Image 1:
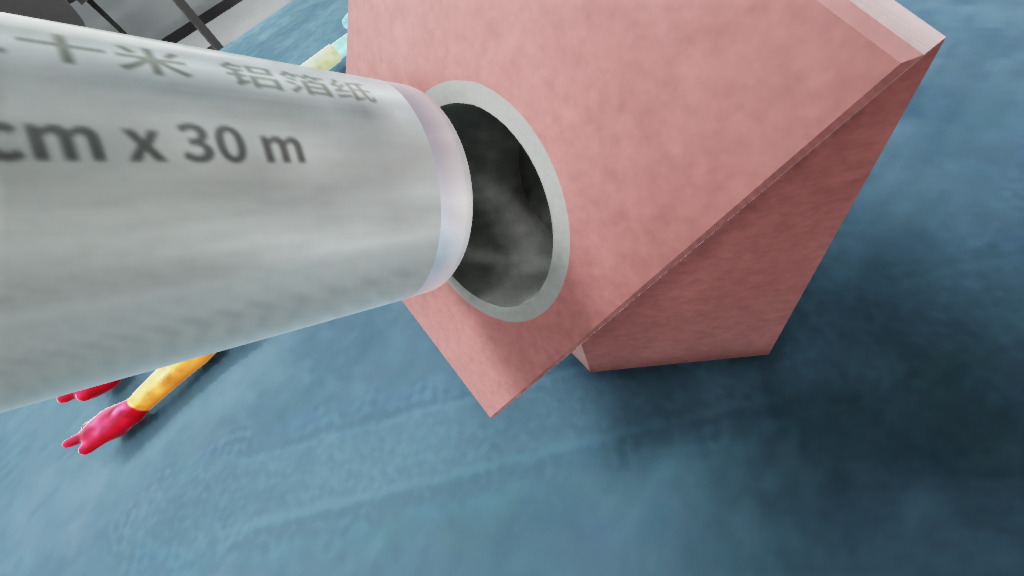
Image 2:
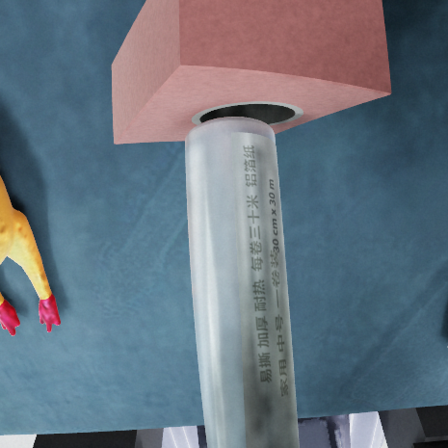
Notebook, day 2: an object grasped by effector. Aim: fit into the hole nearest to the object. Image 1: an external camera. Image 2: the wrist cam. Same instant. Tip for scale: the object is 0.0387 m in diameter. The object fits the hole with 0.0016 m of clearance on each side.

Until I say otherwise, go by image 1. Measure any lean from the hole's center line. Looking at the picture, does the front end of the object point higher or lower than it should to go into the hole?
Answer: lower

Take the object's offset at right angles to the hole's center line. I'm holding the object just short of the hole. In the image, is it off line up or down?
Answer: up

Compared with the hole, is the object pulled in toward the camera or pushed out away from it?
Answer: Pushed out

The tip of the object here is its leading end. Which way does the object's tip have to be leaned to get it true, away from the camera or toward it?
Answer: Toward
